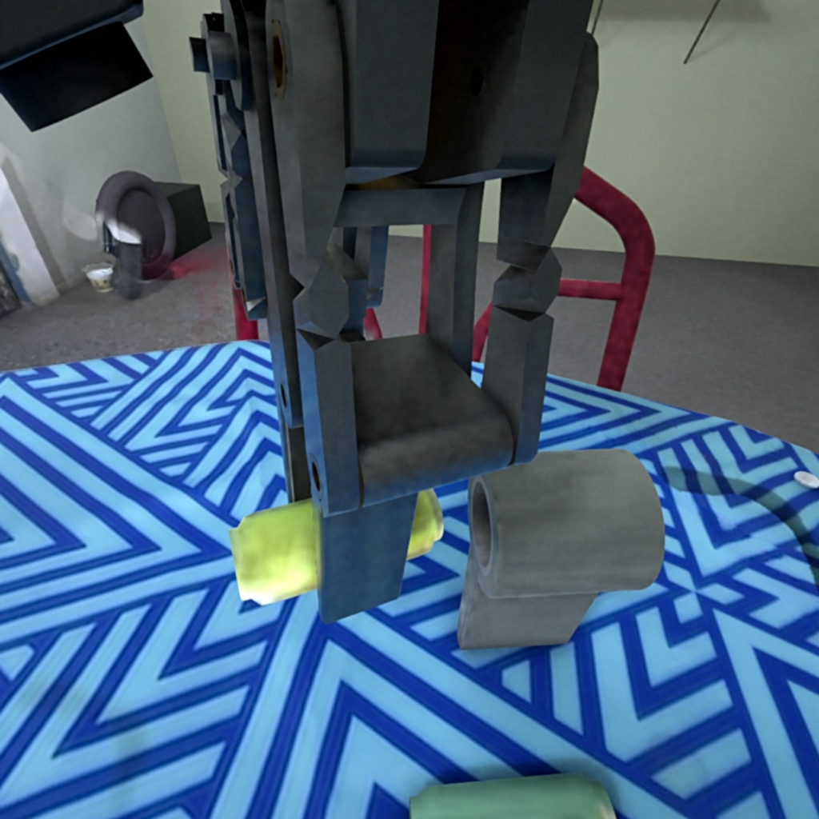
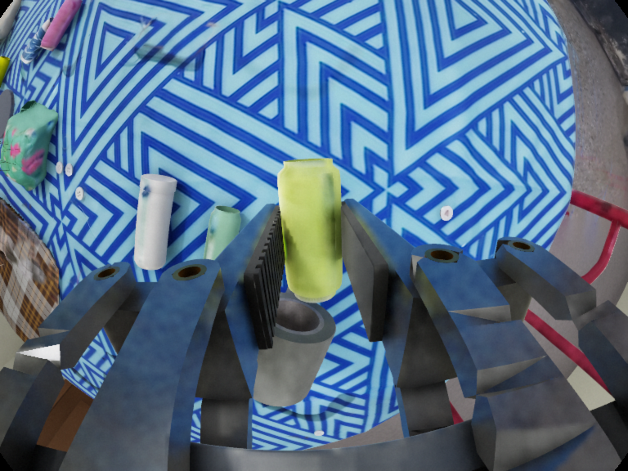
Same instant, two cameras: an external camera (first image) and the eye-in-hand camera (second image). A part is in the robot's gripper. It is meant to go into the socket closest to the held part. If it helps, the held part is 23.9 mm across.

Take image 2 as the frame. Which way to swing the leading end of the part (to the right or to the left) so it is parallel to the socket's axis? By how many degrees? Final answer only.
Left, 19 deg
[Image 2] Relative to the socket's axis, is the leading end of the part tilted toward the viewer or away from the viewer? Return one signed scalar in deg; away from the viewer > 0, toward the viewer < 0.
7
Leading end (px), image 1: (429, 509)
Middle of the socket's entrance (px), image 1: (480, 523)
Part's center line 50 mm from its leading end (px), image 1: (259, 557)
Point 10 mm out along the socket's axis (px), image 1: (447, 525)
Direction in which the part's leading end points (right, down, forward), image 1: [0.91, -0.17, 0.38]
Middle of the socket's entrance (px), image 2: (294, 314)
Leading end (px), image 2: (315, 291)
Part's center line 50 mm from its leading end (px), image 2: (308, 175)
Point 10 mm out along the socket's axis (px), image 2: (299, 296)
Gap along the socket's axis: 14.8 mm
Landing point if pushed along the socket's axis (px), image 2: (305, 318)
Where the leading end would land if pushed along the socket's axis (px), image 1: (477, 507)
